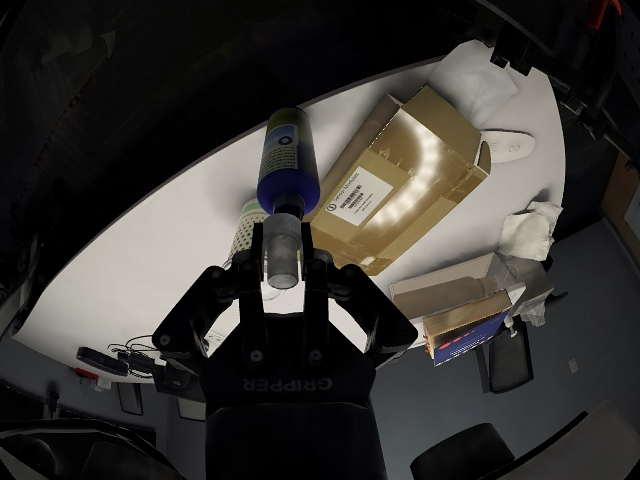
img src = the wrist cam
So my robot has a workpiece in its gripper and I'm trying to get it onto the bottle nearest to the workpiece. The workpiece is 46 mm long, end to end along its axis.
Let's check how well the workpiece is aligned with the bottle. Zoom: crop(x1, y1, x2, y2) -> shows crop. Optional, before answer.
crop(200, 180, 340, 320)
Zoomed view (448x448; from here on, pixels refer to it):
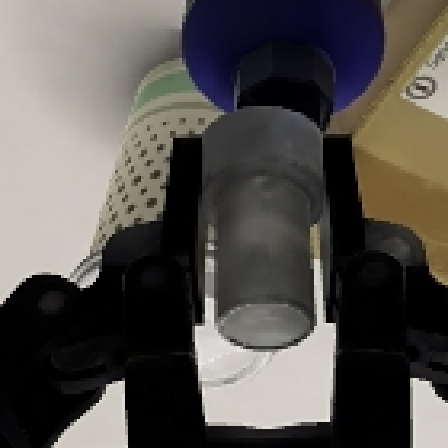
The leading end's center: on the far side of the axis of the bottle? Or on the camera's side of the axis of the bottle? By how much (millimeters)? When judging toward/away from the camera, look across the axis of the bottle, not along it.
2.5 mm to the far side
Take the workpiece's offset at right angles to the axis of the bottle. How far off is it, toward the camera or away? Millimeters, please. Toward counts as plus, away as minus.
-2.5 mm
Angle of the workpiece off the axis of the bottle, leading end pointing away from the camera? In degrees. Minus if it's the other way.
0
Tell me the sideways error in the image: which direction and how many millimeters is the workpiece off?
Left, 5.0 mm
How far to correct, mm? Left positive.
-5.0 mm
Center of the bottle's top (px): (283, 112)
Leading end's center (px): (262, 151)
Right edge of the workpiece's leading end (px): (327, 149)
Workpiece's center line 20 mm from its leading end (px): (263, 221)
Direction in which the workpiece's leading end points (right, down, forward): [-0.10, -0.76, 0.64]
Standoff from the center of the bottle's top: 9.5 mm
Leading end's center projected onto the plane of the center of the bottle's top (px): (262, 120)
